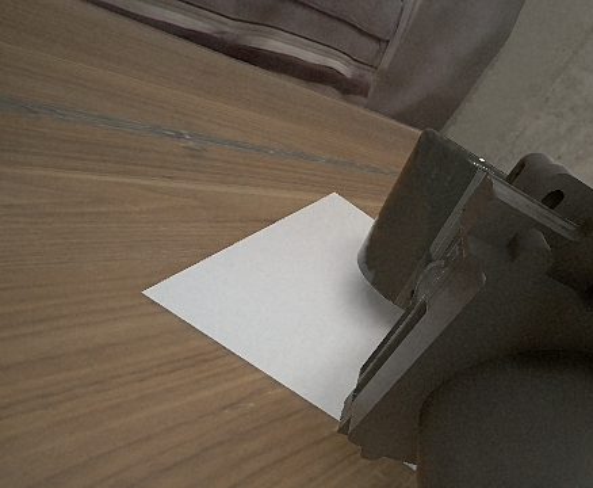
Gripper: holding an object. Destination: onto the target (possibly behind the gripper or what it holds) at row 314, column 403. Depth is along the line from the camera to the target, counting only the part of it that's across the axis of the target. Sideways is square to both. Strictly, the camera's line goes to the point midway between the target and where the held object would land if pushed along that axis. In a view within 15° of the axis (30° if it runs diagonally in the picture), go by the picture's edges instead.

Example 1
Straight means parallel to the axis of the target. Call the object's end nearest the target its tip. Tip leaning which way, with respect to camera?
Toward the camera.

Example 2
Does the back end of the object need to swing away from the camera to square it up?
No

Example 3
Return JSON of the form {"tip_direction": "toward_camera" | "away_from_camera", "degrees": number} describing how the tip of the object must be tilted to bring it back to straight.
{"tip_direction": "away_from_camera", "degrees": 9}

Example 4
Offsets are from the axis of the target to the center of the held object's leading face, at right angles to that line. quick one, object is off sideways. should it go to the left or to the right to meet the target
to the right

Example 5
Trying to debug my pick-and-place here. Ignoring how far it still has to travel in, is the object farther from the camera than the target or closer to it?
Closer

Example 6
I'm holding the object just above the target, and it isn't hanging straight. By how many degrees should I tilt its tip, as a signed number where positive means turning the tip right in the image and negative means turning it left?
-5°

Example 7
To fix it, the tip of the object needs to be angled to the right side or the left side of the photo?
It needs to be angled to the left side.

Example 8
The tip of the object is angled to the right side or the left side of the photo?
It is angled to the right side.
